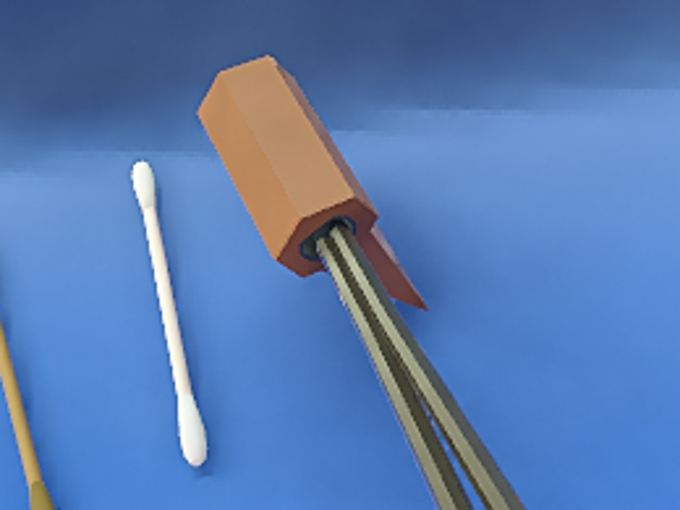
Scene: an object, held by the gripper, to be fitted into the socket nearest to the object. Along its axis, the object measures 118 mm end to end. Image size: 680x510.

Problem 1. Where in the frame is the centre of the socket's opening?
(328,238)

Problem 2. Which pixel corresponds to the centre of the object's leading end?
(333,239)

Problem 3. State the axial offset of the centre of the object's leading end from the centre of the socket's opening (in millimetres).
1.0 mm

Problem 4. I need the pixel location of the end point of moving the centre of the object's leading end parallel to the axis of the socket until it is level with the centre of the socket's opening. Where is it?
(330,235)

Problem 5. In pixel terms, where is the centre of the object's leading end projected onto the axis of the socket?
(330,242)

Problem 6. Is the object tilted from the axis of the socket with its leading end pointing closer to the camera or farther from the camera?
Farther

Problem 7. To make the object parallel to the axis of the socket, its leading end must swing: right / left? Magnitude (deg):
Left, 1 deg

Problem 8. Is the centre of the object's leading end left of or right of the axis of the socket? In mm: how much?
Right, 0.6 mm
